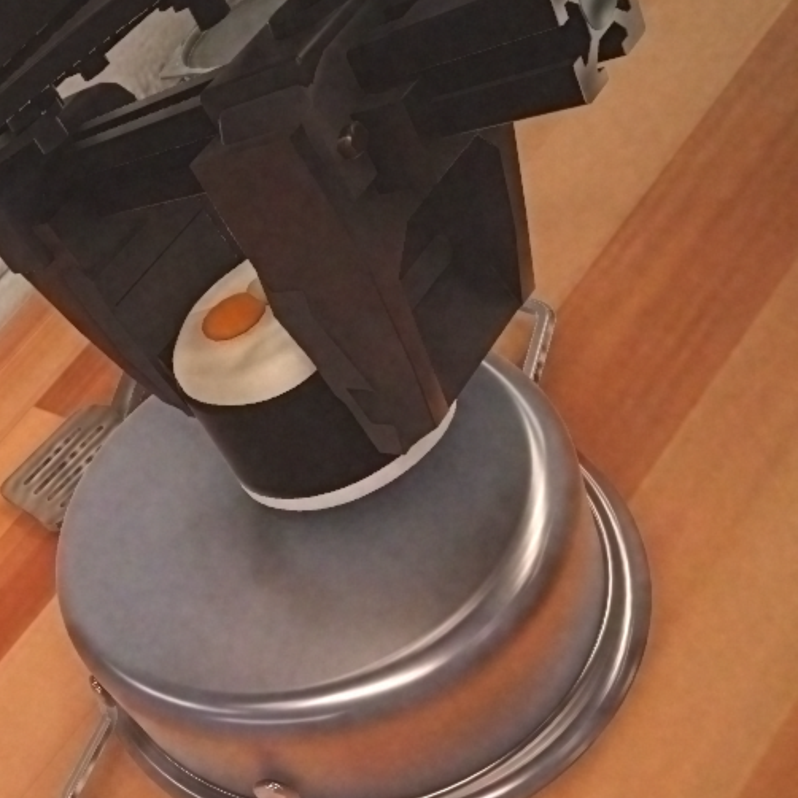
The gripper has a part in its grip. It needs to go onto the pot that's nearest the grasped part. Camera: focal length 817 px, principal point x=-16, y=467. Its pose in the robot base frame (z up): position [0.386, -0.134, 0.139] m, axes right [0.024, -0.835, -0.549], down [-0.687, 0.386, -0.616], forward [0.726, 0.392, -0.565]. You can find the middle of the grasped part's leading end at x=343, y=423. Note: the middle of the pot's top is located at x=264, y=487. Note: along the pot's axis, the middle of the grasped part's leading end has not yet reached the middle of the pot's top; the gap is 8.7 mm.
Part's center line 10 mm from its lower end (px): x=316, y=375
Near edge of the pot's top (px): x=359, y=695
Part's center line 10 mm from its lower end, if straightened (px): x=323, y=380
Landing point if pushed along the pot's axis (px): x=359, y=458

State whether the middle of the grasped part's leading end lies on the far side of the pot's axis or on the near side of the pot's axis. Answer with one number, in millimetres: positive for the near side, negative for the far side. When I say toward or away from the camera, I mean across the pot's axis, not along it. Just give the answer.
2.8

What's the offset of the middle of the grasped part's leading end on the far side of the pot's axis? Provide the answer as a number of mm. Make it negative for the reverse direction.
-2.8

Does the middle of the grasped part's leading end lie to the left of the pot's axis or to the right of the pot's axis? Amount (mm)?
Right, 15.3 mm

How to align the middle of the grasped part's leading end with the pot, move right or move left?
Left

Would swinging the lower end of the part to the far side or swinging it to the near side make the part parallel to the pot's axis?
Far side

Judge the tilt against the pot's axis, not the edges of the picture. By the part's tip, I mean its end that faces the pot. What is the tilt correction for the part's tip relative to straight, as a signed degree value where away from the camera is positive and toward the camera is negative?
+10°

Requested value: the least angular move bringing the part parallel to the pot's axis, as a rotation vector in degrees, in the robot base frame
[4, -10, 0]

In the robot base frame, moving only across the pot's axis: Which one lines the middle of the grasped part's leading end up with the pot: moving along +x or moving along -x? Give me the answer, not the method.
+x

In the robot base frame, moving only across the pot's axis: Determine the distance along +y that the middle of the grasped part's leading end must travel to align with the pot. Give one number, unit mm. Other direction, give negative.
15.5

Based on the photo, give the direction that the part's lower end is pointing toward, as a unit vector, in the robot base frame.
[-0.17, -0.06, -0.98]
